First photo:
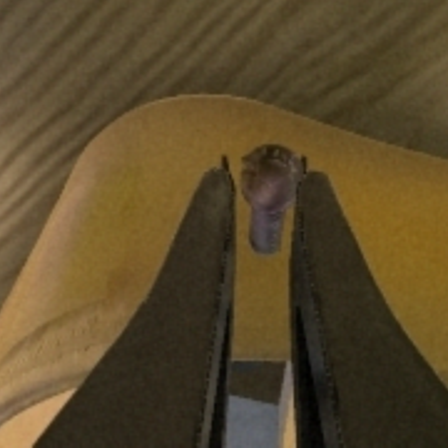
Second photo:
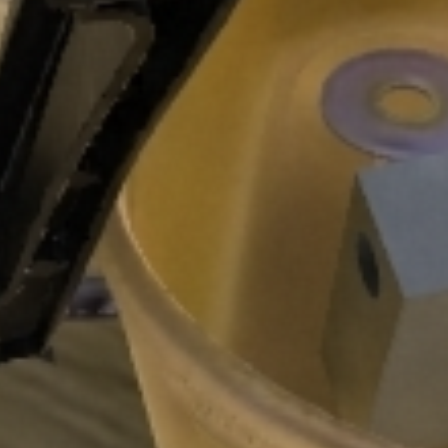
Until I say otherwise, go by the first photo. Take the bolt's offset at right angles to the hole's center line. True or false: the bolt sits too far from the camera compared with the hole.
True
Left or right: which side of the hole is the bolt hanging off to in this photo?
right
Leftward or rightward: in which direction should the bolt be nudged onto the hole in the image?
Leftward
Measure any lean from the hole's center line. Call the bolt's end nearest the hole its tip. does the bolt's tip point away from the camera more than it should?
yes
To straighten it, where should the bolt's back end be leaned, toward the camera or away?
It should be leaned away from the camera.
